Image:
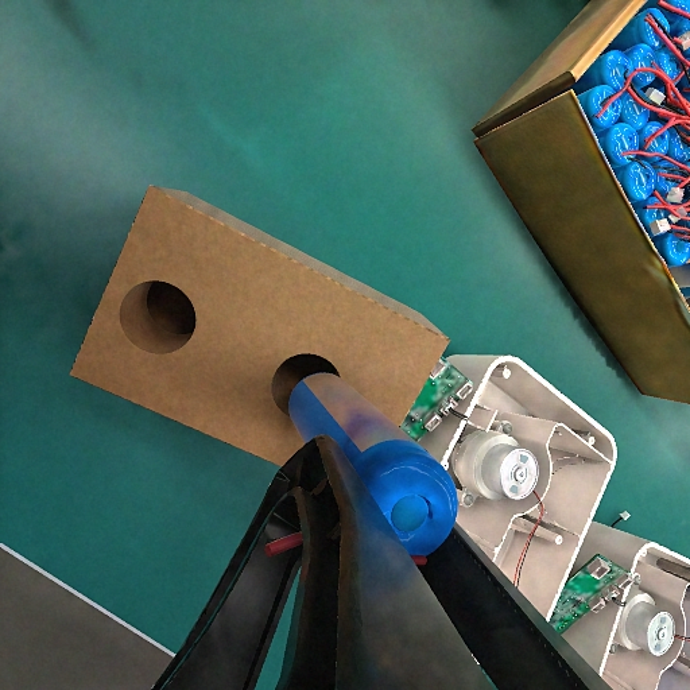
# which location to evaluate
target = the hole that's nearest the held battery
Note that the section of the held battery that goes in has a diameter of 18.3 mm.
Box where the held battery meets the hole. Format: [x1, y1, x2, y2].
[160, 290, 470, 600]
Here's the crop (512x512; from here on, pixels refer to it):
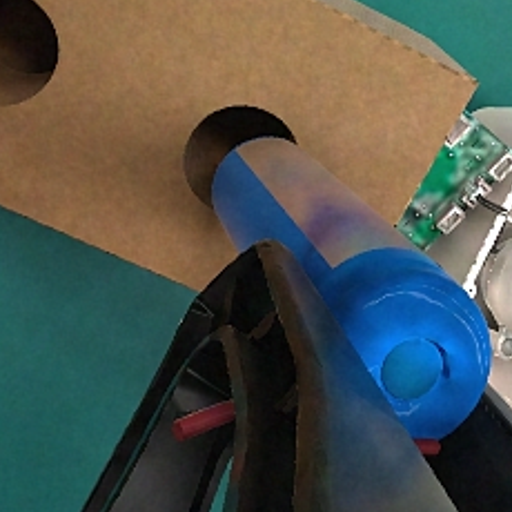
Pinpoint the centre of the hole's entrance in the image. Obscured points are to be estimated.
[241, 161]
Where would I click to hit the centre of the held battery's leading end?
[264, 188]
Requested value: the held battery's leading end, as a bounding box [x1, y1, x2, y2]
[210, 135, 315, 240]
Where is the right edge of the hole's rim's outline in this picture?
[300, 159]
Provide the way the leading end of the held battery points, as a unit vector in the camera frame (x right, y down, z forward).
[-0.26, -0.16, 0.95]
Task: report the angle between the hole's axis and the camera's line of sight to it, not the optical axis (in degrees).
19.1°
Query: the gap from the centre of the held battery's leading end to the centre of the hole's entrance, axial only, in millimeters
3.3 mm
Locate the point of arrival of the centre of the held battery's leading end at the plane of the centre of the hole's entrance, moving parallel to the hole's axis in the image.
[263, 181]
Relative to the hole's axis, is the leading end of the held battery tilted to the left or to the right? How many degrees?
Left, 11.2°
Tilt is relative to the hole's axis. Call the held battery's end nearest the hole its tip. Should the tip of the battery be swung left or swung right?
It should be swung right.
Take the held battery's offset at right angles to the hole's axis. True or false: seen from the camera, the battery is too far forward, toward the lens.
False
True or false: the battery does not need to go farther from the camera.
True
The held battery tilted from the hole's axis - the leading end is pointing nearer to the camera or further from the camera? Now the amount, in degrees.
Further, 4.9°
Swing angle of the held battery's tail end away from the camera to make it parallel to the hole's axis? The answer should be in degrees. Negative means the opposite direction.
4.9
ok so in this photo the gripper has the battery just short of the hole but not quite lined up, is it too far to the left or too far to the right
too far to the right
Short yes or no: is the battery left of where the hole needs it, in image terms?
No
